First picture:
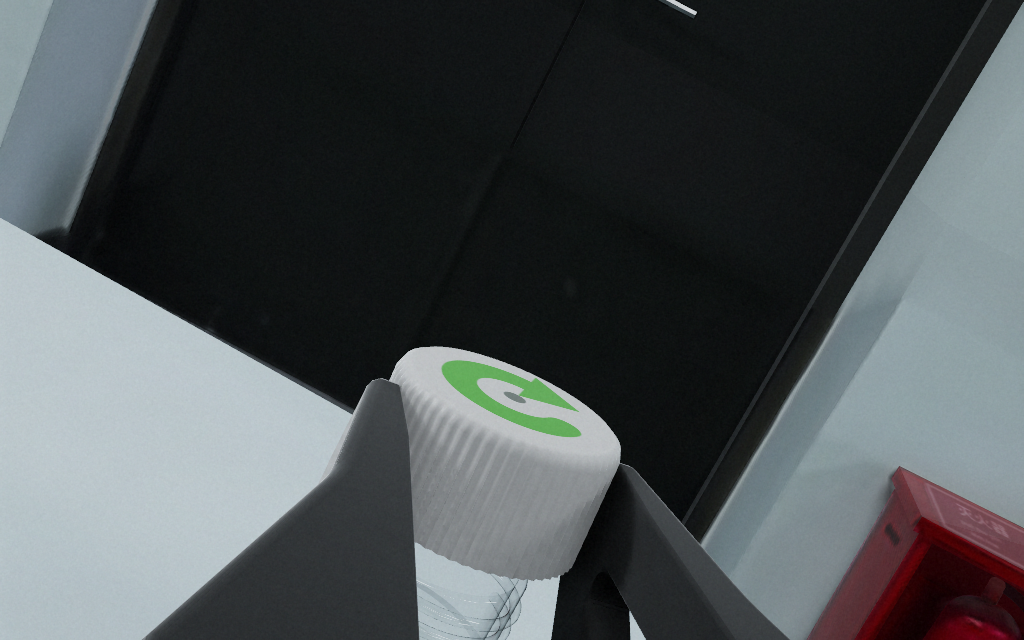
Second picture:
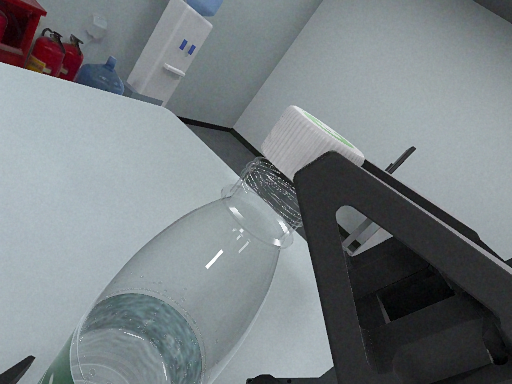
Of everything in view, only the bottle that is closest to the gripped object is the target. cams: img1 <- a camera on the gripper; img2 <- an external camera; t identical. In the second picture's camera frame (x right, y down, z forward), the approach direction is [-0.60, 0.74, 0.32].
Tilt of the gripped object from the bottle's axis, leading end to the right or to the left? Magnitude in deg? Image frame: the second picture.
3° right

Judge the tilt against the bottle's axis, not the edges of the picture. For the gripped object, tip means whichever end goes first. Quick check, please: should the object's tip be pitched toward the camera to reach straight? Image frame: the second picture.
Yes

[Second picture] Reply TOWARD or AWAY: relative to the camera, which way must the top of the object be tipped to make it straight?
AWAY

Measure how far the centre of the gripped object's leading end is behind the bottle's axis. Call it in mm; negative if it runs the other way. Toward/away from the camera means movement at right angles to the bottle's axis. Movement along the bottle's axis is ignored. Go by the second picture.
1.5

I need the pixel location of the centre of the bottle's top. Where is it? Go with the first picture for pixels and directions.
[436, 535]

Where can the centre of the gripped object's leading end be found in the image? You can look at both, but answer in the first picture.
[463, 511]

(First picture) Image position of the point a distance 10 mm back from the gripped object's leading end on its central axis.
[493, 444]

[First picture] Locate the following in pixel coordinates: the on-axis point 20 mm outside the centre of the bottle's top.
[503, 409]

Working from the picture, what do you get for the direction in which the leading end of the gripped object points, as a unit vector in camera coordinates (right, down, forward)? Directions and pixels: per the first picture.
[-0.39, 0.89, 0.22]

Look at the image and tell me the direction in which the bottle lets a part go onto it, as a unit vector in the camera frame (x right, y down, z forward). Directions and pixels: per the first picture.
[-0.44, 0.85, 0.28]

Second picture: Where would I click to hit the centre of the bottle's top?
[286, 180]

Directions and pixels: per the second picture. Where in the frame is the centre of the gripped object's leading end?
[298, 170]

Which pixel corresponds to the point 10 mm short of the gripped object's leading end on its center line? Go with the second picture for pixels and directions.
[315, 147]

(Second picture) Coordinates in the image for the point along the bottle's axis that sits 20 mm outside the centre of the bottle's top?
[324, 135]

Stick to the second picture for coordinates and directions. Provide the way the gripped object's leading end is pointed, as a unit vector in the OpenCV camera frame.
[-0.54, 0.76, 0.36]

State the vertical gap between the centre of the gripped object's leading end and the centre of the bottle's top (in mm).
5.1

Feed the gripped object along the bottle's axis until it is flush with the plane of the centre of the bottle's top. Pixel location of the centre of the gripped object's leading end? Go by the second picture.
[289, 181]

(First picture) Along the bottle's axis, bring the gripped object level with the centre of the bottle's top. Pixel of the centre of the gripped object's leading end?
[447, 543]
